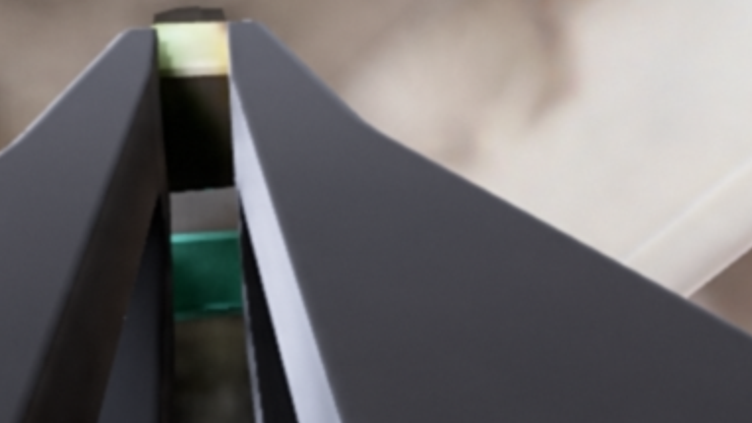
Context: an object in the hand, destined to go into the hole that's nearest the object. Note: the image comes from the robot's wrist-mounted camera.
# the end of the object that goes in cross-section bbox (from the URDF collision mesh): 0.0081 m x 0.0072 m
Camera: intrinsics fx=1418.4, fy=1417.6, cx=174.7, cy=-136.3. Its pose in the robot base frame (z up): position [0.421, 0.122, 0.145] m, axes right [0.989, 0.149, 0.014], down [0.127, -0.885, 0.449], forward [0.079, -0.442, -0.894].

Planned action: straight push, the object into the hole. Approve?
Not yet. Move the object 1 mm to the left and 4 mm nearer to the camera. Then push it straight in.
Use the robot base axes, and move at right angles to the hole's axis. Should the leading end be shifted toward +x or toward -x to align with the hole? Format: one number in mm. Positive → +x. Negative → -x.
0
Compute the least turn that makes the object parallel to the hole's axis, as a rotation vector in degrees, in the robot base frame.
[1, 0, 1]
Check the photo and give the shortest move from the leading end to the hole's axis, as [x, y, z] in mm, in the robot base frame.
[-0.4, -0.1, 4.0]
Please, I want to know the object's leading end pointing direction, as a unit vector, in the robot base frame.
[0.22, -0.98, 0.02]
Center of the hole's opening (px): (205, 273)
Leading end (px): (200, 165)
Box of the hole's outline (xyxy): [160, 235, 254, 314]
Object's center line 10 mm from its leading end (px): (193, 70)
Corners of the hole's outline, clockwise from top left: (160, 243), (246, 235), (254, 306), (162, 314)
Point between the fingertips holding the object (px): (196, 87)
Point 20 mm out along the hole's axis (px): (186, 87)
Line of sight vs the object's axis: 52°
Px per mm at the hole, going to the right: 11.4
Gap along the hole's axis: 9 mm
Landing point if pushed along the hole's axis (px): (208, 242)
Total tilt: 1°
